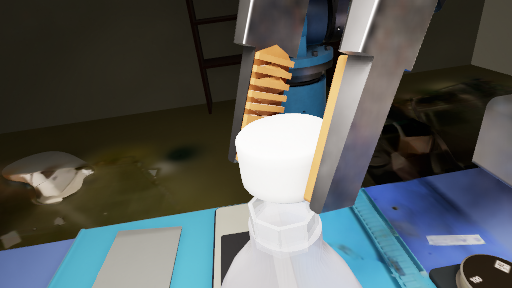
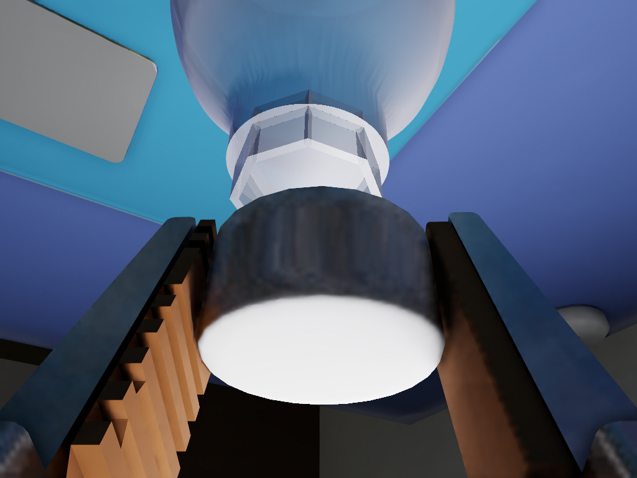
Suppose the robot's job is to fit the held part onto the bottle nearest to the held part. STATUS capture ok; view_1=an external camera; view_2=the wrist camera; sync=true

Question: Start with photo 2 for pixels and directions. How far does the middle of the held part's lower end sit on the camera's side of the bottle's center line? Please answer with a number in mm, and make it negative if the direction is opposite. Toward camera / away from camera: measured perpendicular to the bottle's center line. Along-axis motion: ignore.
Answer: 1.6

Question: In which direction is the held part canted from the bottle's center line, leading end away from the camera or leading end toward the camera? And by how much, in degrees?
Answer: toward, 1°

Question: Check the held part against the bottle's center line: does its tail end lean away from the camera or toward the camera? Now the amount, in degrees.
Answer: away, 1°

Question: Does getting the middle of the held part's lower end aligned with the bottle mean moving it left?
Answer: yes

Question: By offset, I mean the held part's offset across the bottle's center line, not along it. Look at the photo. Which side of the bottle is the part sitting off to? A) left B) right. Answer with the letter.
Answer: B
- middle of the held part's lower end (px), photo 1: [288, 175]
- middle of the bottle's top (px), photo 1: [282, 204]
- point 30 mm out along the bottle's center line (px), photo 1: [275, 126]
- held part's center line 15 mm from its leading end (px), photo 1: [284, 134]
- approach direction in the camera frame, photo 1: [0.12, 0.88, 0.46]
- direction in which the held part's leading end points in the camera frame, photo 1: [0.13, 0.88, 0.46]
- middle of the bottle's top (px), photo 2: [307, 201]
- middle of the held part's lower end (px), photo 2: [321, 256]
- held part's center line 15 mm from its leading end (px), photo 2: [320, 355]
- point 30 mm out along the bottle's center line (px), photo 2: [302, 381]
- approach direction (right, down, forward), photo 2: [0.00, -0.77, 0.63]
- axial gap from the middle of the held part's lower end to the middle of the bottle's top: 12.4 mm
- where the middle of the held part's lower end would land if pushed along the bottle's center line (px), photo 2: [321, 194]
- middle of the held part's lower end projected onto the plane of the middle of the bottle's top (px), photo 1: [290, 205]

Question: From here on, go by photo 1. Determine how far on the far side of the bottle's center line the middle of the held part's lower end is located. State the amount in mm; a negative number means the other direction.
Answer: -0.8
